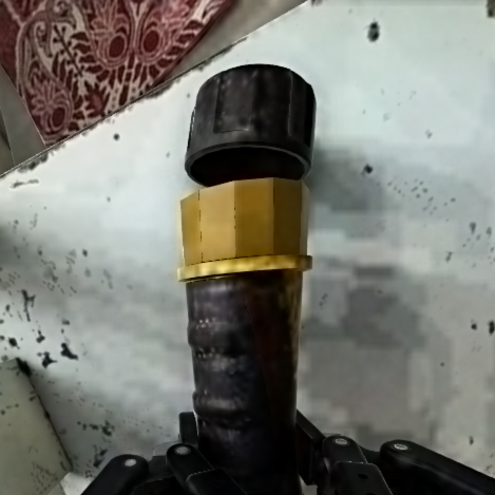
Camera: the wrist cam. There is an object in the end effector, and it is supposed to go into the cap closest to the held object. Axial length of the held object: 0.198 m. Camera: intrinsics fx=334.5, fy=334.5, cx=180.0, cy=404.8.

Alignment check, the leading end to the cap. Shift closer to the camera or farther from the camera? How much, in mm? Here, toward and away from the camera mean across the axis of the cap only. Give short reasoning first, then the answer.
Leading end at (241, 199), cap at (245, 173)
Gap along the axis ≈ 17.3 mm
Pushed straight in, it lands at (246, 144)
Its miss has a component of 28.8 px closer to the camera
Scale that way ≈ 1.12 px/mm
Offset = 28.8 / 1.12 = 25.7 mm
Final answer: farther, 25.7 mm
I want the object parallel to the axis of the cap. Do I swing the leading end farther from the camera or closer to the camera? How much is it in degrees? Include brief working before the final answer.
If it were straight, the object would be seen about 74° from end-on
It's seen about 77° from end-on
Its tail end leans 77 - 74 = 3° farther from the camera, so its leading end points closer to the camera
Final answer: farther, 3°
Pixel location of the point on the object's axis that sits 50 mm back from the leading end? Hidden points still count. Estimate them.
(244, 338)
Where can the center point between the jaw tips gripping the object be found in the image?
(236, 425)
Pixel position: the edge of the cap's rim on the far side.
(243, 192)
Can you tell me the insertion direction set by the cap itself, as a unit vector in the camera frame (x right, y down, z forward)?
[0.06, -0.96, -0.28]
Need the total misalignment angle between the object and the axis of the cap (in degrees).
8°
